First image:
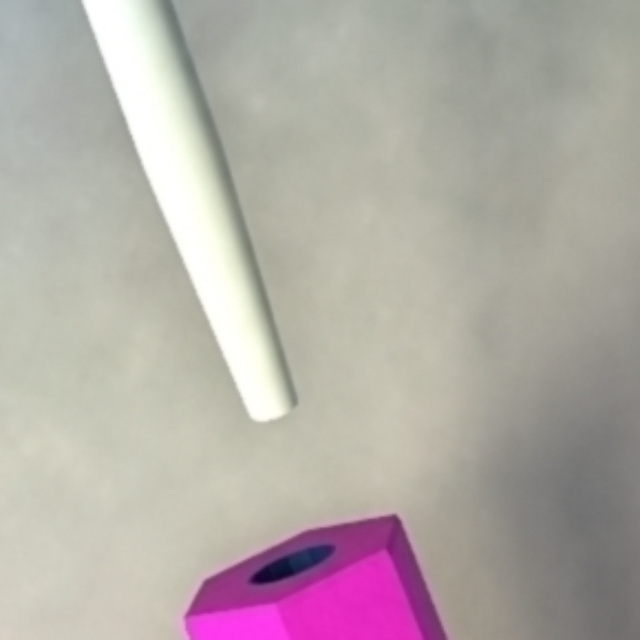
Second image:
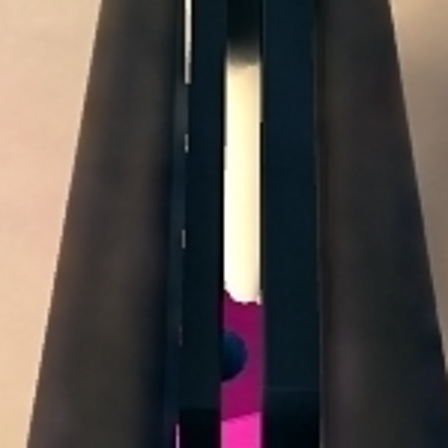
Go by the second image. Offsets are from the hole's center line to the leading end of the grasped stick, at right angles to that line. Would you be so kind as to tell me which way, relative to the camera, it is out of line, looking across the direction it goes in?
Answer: Away from the camera

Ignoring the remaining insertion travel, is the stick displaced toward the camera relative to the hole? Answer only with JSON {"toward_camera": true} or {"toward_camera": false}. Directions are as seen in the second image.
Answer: {"toward_camera": false}

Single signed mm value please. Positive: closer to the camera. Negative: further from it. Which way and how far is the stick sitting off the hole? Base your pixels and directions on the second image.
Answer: -1.9

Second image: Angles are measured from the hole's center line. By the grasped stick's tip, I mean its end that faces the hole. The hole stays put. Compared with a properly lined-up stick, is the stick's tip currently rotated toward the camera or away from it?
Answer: The tip is rotated 15° away from the camera.

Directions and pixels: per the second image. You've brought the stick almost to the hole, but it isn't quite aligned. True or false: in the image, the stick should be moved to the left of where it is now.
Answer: True

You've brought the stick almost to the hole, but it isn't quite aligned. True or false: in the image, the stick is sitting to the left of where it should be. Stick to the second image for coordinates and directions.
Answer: False

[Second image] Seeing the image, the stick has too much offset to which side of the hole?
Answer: The right
